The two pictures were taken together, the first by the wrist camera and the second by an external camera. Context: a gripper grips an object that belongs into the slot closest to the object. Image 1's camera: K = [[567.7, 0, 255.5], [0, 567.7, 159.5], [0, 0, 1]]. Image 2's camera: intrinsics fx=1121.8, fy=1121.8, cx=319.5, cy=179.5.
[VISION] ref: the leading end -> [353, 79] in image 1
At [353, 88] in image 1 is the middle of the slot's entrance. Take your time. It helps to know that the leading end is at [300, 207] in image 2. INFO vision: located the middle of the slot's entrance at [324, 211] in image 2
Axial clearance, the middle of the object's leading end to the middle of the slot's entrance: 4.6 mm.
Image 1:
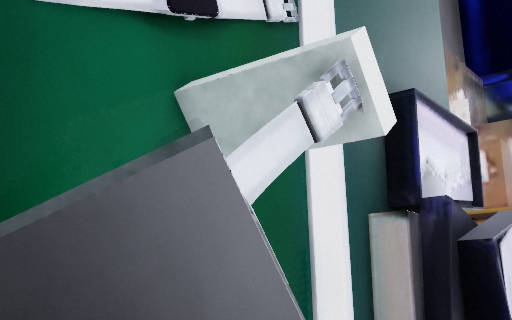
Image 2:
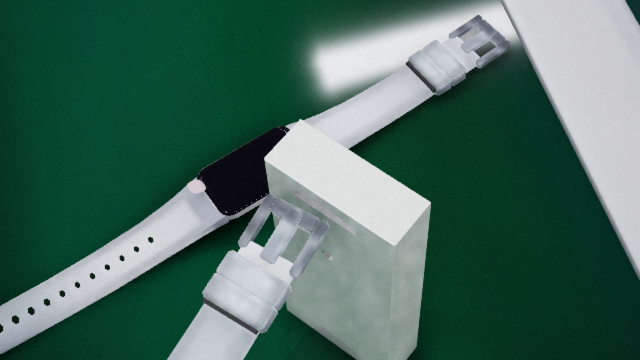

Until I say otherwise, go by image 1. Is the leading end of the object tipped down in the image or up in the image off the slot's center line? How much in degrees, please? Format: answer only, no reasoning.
9° up

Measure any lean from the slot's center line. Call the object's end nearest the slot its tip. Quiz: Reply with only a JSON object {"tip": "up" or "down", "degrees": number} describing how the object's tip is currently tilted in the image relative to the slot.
{"tip": "up", "degrees": 9}

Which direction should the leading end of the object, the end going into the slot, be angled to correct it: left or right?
left

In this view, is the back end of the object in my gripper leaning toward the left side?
Yes

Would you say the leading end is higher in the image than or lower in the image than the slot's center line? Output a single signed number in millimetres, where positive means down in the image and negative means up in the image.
-6

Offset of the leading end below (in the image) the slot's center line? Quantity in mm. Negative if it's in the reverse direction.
-6

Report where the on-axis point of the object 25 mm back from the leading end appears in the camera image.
[321, 107]

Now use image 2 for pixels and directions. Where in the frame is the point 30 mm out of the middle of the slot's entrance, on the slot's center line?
[257, 288]

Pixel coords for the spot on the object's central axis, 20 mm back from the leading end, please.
[261, 266]

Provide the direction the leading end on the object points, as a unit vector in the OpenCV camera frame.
[0.54, -0.81, 0.22]

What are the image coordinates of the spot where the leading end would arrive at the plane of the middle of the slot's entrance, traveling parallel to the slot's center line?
[311, 196]

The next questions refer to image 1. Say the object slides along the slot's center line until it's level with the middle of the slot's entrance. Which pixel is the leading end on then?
[357, 76]
